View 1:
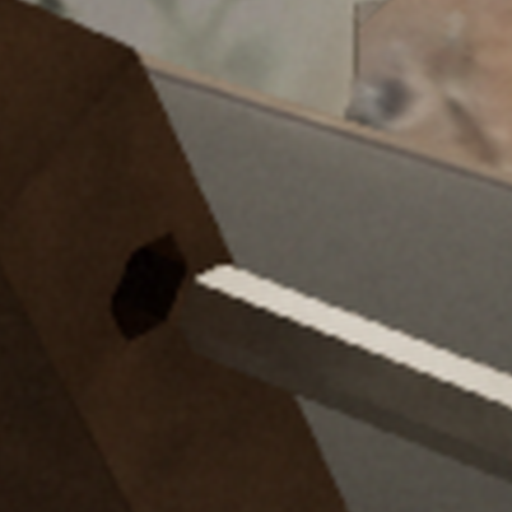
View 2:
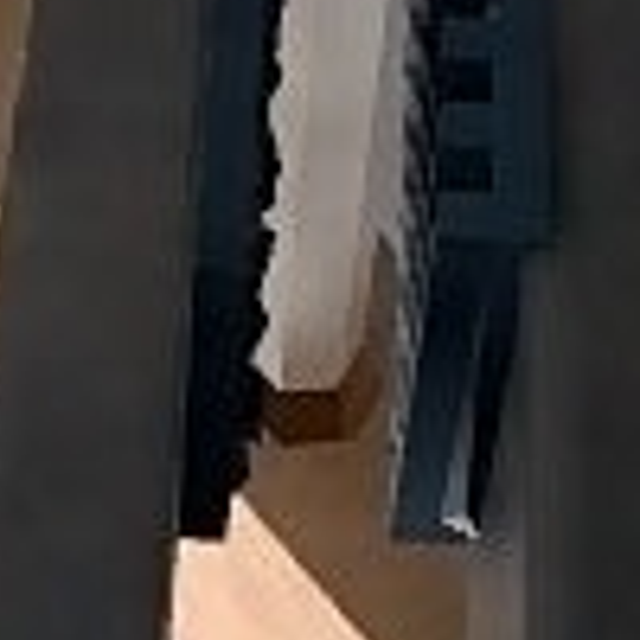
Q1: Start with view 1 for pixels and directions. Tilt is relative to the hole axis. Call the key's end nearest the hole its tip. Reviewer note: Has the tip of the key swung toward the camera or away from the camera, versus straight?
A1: The tip has swung 4.8° away from the camera.

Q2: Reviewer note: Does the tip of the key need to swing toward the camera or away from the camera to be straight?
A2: The tip needs to swing 4.8° toward the camera.

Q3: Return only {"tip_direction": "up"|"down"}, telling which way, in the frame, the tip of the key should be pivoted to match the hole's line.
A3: {"tip_direction": "up"}
